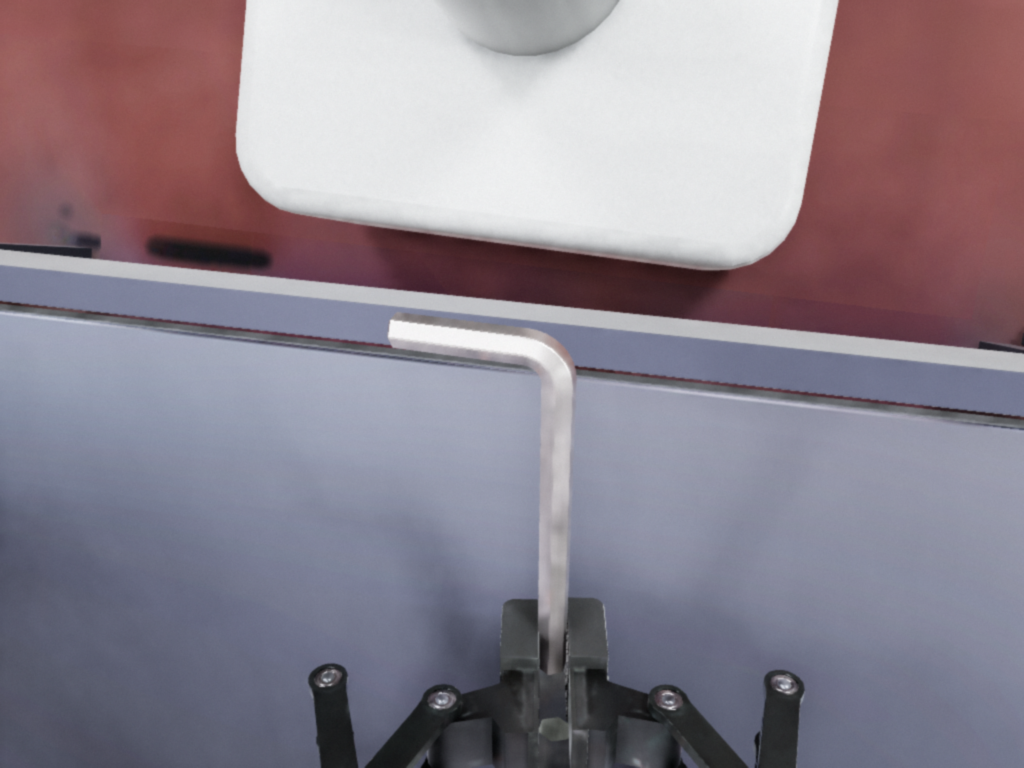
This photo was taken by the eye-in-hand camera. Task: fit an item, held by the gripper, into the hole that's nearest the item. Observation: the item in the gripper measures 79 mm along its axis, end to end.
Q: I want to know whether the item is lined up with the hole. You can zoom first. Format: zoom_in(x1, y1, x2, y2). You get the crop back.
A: zoom_in(400, 458, 710, 768)
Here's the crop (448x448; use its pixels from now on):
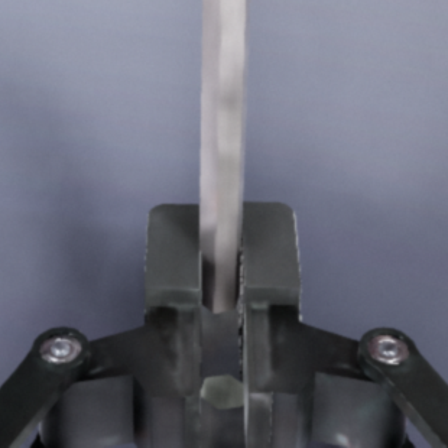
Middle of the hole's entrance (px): (224, 391)
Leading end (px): (219, 298)
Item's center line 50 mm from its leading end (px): (226, 28)
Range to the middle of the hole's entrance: 19.3 cm
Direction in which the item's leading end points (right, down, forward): [0.01, 0.85, 0.53]
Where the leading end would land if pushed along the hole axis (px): (211, 367)
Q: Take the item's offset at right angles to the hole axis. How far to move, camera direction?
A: 5 mm toward the camera.
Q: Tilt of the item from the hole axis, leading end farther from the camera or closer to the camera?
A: Farther
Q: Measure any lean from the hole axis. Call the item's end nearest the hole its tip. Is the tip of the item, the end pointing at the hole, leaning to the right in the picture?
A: Yes
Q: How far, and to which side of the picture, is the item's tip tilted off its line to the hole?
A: 3° to the right
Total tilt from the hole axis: 12 degrees
